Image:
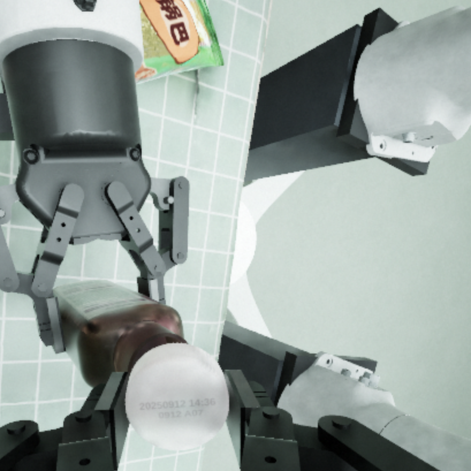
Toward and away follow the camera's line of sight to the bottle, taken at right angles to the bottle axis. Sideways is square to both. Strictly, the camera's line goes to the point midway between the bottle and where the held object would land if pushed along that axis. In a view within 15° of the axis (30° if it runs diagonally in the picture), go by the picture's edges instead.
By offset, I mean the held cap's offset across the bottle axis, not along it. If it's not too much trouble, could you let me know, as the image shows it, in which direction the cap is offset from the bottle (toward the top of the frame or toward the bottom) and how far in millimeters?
Toward the bottom of the frame, 2 mm
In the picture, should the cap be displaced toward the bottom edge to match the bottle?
No
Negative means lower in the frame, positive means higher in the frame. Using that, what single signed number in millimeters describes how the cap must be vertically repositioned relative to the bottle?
+2 mm
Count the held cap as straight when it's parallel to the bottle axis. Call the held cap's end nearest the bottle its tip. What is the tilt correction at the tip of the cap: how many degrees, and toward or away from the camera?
17° toward the camera
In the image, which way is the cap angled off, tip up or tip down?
Tip up
